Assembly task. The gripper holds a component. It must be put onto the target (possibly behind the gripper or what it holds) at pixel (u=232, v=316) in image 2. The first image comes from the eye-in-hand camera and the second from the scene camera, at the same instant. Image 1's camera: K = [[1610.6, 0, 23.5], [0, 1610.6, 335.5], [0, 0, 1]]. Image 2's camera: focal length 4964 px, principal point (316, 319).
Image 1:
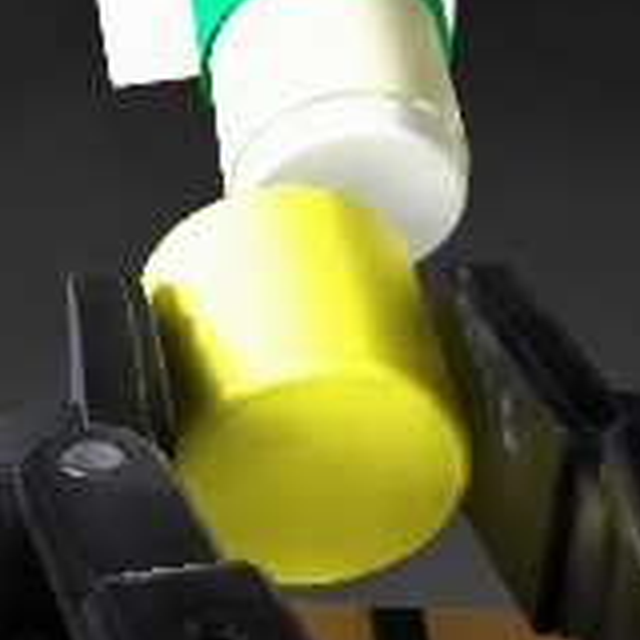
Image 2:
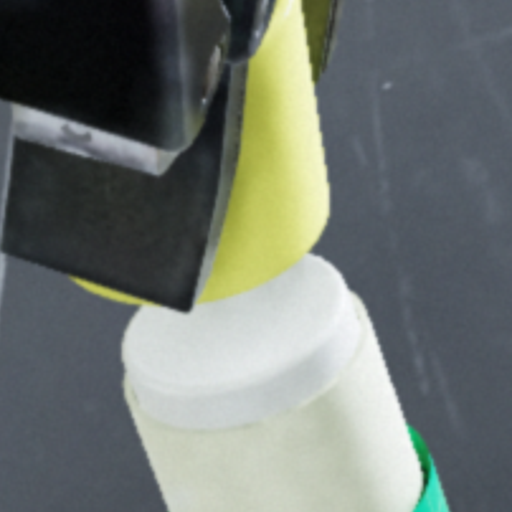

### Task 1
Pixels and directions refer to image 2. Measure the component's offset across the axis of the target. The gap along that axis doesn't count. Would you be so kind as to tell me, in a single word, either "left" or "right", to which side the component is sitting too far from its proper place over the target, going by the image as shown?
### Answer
left
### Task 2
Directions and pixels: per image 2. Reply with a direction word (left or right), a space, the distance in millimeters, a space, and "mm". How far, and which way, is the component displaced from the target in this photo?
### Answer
left 0.7 mm
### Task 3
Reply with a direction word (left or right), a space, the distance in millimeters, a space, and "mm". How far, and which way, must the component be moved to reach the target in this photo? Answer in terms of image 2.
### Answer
right 0.7 mm
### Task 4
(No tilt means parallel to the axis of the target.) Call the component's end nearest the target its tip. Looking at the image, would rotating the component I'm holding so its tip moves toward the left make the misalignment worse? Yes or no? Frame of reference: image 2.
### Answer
Yes
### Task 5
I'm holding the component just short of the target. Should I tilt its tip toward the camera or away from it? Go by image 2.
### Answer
Toward the camera.
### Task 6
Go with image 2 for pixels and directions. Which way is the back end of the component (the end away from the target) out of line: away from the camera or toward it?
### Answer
Toward it
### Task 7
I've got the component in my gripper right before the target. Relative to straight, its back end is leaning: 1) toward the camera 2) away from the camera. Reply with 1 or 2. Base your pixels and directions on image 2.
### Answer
1
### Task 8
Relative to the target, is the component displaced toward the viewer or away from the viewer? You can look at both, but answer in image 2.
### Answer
Away from the viewer
